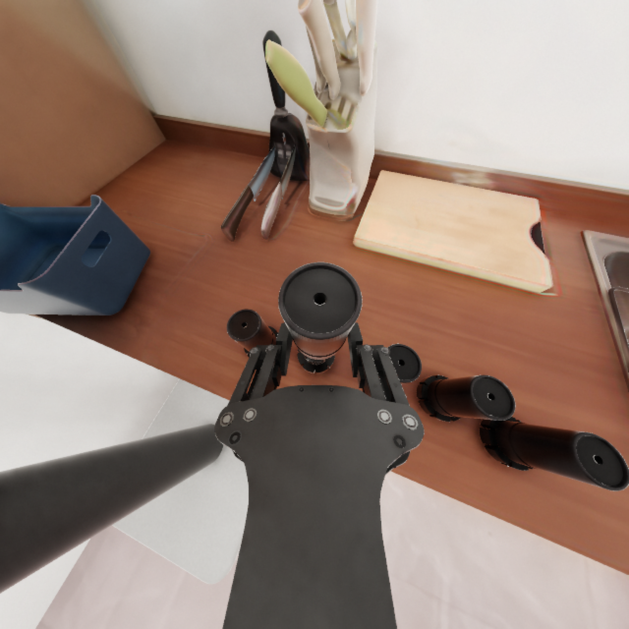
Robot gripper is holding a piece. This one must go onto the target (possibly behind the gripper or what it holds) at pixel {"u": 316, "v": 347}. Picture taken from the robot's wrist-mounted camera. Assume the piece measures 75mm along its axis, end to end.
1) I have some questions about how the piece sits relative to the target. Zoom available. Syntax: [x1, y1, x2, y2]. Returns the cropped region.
[230, 290, 400, 460]
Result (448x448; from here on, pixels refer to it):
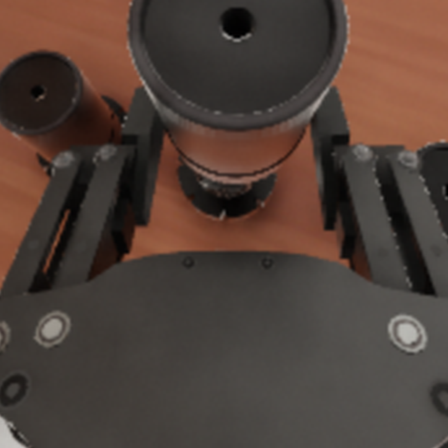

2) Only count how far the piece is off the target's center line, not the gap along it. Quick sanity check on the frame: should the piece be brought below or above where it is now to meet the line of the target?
Above

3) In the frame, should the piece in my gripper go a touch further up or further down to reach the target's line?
up

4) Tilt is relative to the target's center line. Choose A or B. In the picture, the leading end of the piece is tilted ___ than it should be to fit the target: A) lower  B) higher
B

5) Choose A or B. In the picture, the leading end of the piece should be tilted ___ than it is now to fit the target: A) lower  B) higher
A

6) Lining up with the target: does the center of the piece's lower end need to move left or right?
Left

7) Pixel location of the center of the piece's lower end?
(234, 115)

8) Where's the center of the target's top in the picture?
(227, 152)

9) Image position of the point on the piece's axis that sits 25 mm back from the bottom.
(235, 94)

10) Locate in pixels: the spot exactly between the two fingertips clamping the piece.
(236, 109)

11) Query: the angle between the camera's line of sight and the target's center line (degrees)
14

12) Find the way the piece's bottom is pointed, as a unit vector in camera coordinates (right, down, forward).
[0.02, 0.33, 0.94]

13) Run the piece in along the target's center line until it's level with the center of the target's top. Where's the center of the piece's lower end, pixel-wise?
(234, 174)
